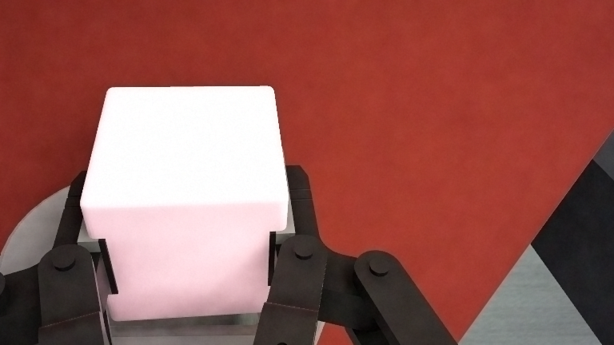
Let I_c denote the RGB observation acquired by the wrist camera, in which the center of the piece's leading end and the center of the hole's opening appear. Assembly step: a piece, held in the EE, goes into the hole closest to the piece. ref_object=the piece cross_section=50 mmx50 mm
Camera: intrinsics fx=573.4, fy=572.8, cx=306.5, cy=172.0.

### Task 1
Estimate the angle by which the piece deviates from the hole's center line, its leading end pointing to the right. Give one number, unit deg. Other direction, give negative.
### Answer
11
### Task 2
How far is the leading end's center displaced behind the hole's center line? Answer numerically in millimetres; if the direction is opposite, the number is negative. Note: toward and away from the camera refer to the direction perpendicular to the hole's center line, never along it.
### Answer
-3.3
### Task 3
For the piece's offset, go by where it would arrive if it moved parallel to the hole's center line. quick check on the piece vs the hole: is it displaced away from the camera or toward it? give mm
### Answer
toward the camera, 3.3 mm
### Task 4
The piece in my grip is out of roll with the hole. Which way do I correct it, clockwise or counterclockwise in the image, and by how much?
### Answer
Counterclockwise, by 4°.
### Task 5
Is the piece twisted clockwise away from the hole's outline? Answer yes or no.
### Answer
Yes
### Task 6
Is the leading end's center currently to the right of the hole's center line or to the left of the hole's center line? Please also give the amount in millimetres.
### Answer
7.0 mm right
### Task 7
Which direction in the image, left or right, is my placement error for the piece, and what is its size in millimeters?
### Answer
Right, 7.0 mm
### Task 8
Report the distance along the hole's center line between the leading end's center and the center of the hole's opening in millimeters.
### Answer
9.7 mm
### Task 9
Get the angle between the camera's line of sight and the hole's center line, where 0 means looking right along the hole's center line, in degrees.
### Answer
44
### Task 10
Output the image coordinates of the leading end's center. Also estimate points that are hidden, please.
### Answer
[199, 254]
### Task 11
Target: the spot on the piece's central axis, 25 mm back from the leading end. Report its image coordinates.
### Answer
[194, 200]
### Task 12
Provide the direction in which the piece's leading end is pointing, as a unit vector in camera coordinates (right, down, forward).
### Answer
[-0.07, 0.75, 0.66]
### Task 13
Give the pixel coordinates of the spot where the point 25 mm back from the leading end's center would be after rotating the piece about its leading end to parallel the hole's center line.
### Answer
[211, 196]
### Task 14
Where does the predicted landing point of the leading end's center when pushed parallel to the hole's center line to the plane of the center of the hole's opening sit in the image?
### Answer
[195, 274]
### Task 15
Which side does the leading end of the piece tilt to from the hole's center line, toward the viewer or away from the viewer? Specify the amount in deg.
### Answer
6° away
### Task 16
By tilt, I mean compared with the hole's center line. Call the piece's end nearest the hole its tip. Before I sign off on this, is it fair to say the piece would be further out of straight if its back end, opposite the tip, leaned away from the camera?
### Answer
No
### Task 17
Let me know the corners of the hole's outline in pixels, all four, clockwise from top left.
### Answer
[101, 210], [240, 217], [259, 324], [90, 325]
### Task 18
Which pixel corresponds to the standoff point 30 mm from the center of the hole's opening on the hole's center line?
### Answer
[188, 197]
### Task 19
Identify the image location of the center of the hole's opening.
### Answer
[176, 264]
